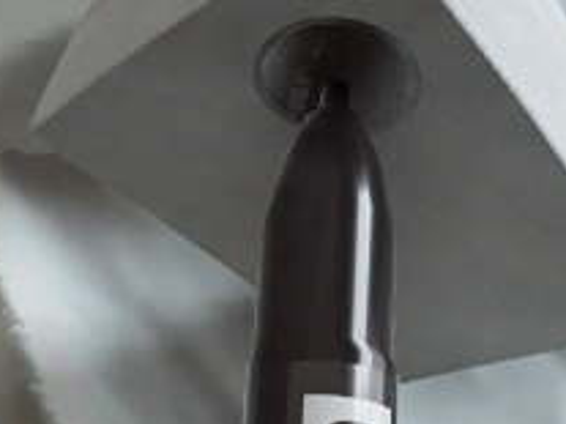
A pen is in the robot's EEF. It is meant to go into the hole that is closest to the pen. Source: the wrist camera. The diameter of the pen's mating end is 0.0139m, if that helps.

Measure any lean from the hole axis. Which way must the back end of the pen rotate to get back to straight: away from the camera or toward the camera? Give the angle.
Toward the camera, 8°
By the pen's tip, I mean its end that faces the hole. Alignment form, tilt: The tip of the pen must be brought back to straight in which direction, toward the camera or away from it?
The tip must be brought back 8° away from the camera.
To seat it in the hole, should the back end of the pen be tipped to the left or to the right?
left
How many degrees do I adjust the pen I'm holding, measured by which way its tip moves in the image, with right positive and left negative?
7°
